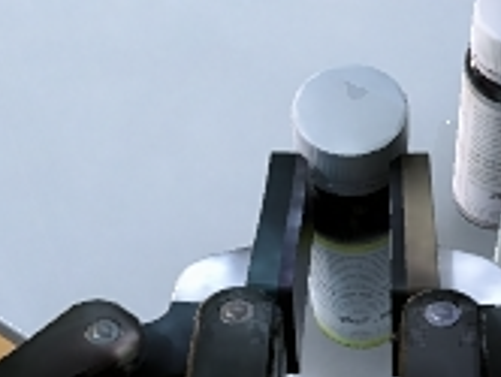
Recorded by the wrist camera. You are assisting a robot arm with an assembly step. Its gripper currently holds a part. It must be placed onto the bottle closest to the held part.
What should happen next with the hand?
Shift the part 2.1 mm toward the camera. Then push it straight on.
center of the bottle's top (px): (351,165)
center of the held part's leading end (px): (351,148)
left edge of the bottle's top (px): (309,168)
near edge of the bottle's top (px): (354,201)
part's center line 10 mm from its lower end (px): (350,119)
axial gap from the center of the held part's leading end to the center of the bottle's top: 2.8 mm
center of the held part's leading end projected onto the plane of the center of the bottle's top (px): (352,156)
